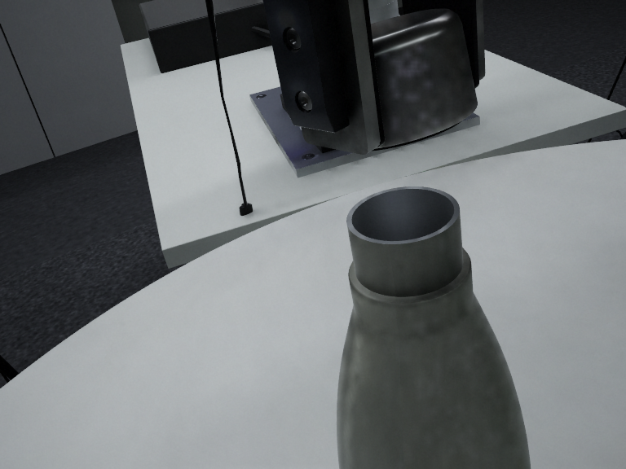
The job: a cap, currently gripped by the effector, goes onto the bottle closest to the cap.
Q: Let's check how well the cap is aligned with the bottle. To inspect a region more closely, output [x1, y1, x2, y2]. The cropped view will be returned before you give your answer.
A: [250, 0, 620, 370]
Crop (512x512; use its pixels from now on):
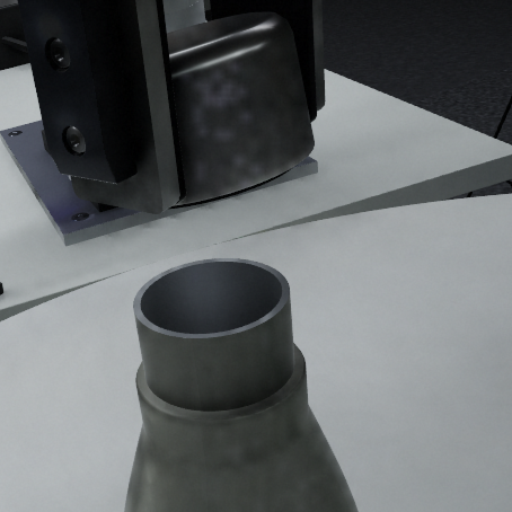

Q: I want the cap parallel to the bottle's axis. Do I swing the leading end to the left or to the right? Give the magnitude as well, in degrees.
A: left, 7°

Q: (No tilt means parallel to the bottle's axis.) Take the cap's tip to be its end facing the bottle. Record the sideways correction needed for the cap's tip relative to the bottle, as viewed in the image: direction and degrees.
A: Left, 7°

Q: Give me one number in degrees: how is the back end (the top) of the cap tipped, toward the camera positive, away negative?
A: -8°

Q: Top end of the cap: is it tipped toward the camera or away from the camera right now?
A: away

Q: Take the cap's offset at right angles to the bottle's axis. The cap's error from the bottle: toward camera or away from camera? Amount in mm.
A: Away from camera, 0.8 mm.

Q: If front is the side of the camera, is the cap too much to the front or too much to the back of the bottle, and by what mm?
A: Too much to the back, 0.8 mm.

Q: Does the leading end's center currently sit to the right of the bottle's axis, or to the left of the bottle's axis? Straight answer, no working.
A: right

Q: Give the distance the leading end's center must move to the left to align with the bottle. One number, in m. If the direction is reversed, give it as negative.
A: +0.0032
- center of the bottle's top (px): (210, 295)
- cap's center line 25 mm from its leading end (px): (180, 45)
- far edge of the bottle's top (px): (206, 258)
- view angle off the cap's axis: 76°
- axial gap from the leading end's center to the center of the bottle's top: 0.0255 m
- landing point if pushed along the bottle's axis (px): (225, 291)
